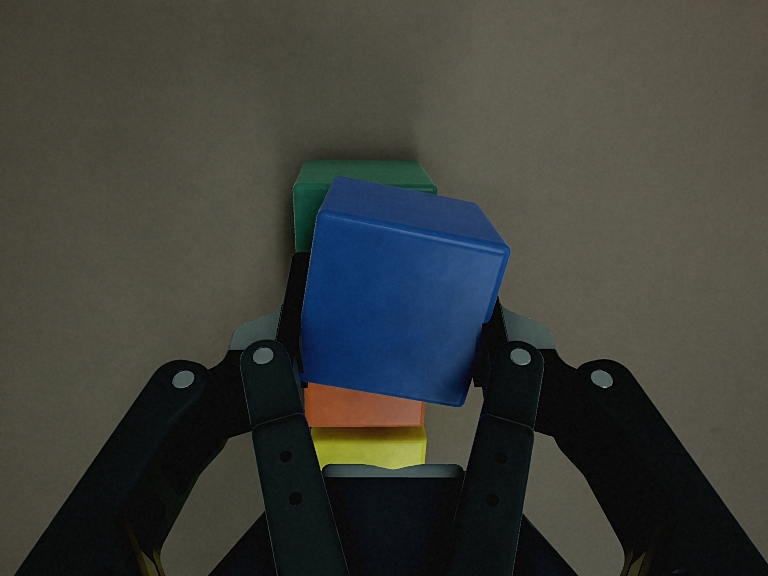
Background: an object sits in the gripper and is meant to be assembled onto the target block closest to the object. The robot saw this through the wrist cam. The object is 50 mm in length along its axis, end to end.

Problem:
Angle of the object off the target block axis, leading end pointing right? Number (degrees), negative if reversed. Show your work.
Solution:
Leading end at (392, 257)
30 mm back along its center line: (394, 290)
If it were straight, that would be at (400, 292)
The difference has a component of 5.5 px left
At about 3.35 px/mm, that's 5.5 / 3.35 = 1.6 mm
Its tail end leans asin(1.6 / 30) = 3° that way, so its leading end points right
Answer: +3

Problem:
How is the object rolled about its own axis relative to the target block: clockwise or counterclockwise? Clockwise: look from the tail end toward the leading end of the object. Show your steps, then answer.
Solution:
Across its leading end, its midline runs from (323, 244) to (461, 270)
Matched to the target block, that would run from (322, 256) to (463, 258)
So it's rolled about 10° clockwise
Answer: clockwise

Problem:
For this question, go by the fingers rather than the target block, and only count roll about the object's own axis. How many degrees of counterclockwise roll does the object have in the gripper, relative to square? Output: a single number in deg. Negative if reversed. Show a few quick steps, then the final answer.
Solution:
Across its leading end, its midline runs from (323, 244) to (461, 270)
Square in the fingers, that would run from (322, 257) to (463, 257)
So it's rolled about 11° clockwise
Answer: -11

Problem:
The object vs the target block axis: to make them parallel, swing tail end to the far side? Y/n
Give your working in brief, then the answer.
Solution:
Leading end at (392, 257)
30 mm back along its center line: (394, 290)
If it were straight, that would be at (400, 292)
The difference has a component of 2.7 px to the near side
At about 3.05 px/mm, that's 2.7 / 3.05 = 0.9 mm
Its tail end leans asin(0.9 / 30) = 2° that way, so its leading end points to the far side
Answer: yes

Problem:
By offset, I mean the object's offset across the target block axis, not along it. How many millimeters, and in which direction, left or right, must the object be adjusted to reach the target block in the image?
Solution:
9.5 mm, left

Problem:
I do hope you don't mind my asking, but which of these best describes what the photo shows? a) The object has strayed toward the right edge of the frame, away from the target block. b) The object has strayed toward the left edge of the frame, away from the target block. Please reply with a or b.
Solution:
a

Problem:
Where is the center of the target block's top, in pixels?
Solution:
(365, 254)

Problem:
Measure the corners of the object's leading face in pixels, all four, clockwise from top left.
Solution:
(334, 173), (479, 202), (444, 331), (312, 307)

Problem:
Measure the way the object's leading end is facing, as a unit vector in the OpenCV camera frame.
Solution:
[0.00, -0.38, 0.92]

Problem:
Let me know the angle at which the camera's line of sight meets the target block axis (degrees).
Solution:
20

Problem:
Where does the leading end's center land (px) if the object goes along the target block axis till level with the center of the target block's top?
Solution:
(392, 253)

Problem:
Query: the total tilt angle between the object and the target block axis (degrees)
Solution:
4
